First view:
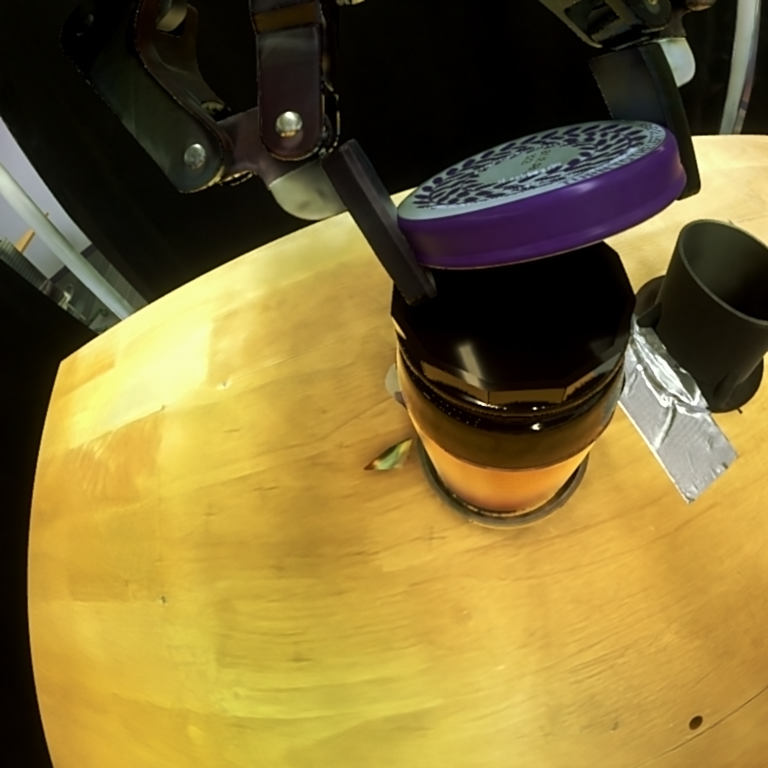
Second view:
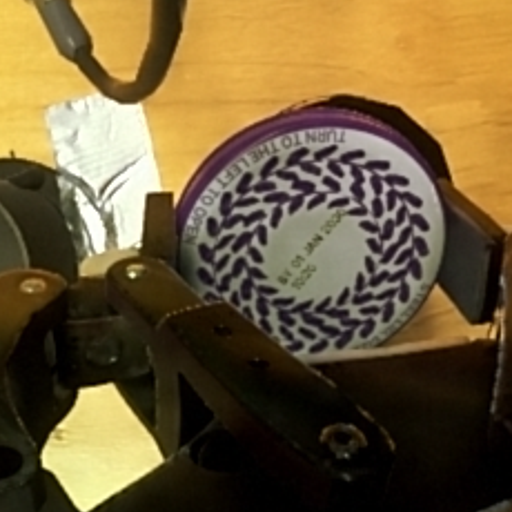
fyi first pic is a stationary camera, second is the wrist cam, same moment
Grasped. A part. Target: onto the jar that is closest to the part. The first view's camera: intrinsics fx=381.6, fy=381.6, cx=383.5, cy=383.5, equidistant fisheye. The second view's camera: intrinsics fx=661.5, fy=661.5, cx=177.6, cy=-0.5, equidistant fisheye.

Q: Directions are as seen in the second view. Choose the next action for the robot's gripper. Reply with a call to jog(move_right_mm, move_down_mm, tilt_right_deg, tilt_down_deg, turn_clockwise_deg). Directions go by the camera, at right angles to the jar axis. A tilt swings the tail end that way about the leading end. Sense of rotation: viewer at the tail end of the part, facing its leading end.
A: jog(10.6, -8.4, -10, -24, 0)

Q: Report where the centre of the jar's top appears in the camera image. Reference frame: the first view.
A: [512, 278]

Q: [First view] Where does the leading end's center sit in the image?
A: [539, 194]

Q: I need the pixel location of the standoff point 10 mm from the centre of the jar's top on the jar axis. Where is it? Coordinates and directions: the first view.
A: [512, 247]

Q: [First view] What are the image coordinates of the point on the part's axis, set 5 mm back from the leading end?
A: [532, 174]

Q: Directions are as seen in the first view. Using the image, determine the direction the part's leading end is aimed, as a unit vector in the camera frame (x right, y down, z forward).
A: [0.47, 0.70, 0.53]

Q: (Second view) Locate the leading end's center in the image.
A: [308, 241]

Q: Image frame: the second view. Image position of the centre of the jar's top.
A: [347, 205]

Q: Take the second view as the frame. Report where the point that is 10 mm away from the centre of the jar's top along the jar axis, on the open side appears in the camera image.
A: [350, 204]

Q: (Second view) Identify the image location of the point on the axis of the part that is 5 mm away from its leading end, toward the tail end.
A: [312, 250]

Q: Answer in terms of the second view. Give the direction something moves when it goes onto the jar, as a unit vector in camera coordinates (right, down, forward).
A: [0.18, 0.32, 0.93]

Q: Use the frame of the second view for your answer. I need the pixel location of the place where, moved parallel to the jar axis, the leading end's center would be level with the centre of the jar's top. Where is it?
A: [307, 239]

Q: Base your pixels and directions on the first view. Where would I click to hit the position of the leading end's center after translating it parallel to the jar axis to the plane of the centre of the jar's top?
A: [538, 246]

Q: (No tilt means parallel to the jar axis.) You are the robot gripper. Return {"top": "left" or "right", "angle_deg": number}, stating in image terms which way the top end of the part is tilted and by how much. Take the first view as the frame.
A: {"top": "left", "angle_deg": 19}

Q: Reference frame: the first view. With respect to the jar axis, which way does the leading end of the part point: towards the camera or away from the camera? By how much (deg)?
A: Towards, 17°

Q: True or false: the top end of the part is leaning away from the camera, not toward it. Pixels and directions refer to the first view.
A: True
